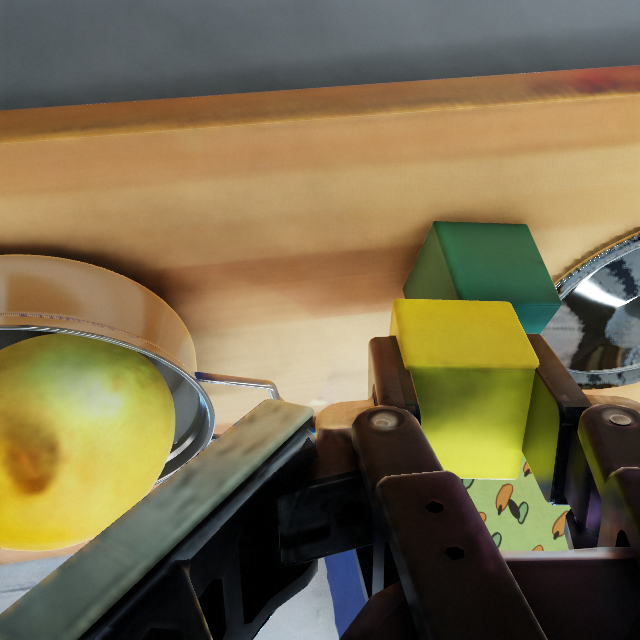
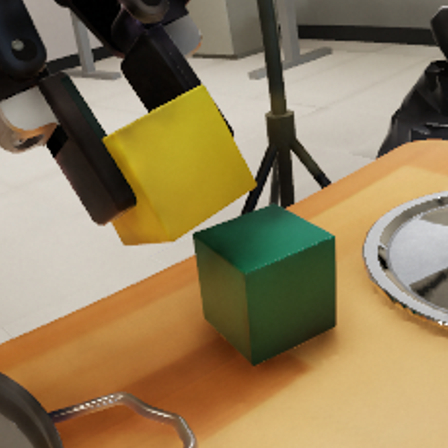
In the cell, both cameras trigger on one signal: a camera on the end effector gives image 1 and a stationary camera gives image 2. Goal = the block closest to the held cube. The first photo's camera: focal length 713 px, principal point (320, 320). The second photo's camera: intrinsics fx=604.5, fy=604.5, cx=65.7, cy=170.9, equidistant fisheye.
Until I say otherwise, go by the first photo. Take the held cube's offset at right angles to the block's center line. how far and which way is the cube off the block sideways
13 mm left
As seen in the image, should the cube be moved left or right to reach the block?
Right
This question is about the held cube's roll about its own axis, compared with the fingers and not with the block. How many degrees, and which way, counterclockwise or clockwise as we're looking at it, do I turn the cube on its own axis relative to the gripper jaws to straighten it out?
3 degrees counterclockwise
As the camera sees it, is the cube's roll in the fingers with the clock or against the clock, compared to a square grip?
with the clock
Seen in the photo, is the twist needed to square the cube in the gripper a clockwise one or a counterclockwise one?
It's a counterclockwise twist.
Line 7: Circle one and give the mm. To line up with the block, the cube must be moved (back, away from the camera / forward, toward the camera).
Back, away from the camera, 15 mm
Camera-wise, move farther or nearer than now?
Farther
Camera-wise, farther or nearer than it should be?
Nearer
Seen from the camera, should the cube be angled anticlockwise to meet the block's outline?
No
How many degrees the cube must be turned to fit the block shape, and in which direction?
8° clockwise
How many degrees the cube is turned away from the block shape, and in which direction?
8° counterclockwise
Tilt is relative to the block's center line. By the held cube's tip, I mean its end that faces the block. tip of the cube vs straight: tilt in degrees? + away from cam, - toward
+24°
